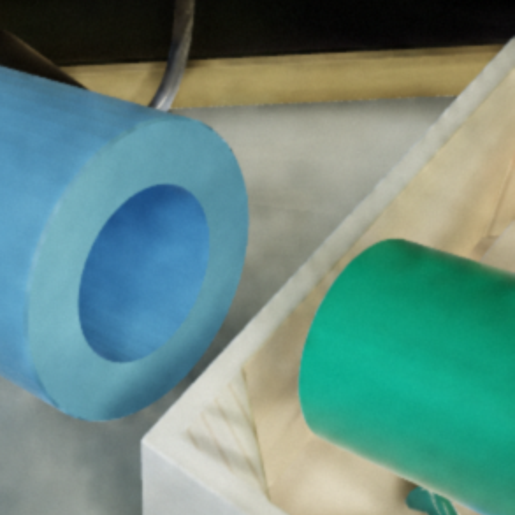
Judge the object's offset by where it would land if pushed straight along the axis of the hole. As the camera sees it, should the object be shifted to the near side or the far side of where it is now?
the far side

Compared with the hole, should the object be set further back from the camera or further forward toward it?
Further back

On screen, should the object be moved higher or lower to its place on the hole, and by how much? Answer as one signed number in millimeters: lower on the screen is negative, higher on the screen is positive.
-3.1 mm

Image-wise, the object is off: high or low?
High
